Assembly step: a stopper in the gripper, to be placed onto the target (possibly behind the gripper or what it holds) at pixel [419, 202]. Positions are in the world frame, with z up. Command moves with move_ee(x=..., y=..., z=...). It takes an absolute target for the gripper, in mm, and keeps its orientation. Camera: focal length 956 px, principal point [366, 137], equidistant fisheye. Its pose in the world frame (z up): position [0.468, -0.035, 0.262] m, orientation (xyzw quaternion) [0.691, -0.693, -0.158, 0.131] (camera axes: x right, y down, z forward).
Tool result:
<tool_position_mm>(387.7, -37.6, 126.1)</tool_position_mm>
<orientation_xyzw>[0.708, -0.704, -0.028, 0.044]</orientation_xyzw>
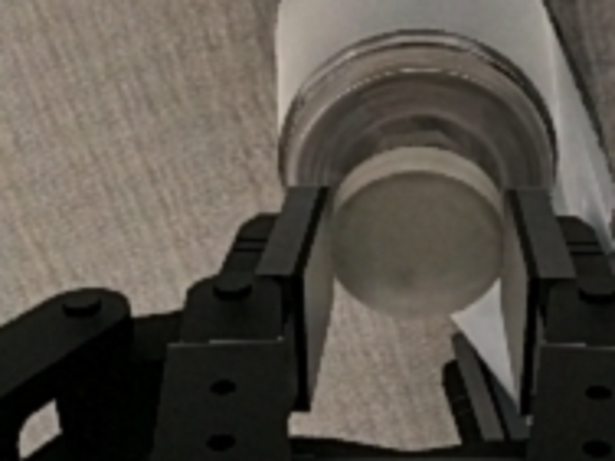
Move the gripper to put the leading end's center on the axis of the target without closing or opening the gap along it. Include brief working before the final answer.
Now at (387.7, -37.6, 126.1)
Move by (-1.7, -0.5, 0.0)
x: 387.7 - 1.7 = 386.0
y: -37.6 - 0.5 = -38.1
z: 126.1 + 0.0 = 126.1
So: move_ee(x=386.0, y=-38.1, z=126.1)
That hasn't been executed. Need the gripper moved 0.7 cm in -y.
move_ee(x=387.7, y=-44.6, z=126.1)
